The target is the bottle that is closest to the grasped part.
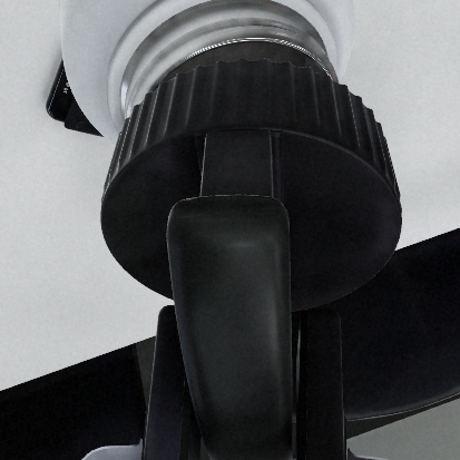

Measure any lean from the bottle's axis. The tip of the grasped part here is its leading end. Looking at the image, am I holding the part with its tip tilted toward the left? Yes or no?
No

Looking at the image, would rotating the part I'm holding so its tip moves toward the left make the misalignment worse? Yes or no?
No
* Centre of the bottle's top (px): (237, 130)
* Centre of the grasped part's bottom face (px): (249, 169)
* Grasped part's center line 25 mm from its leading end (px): (247, 248)
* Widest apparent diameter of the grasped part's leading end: 271 px
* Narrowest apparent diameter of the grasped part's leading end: 191 px
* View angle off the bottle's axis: 43°
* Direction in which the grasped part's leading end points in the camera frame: [0.06, -0.76, 0.65]
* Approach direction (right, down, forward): [-0.18, -0.74, 0.64]
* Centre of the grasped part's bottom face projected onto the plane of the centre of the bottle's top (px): (236, 130)
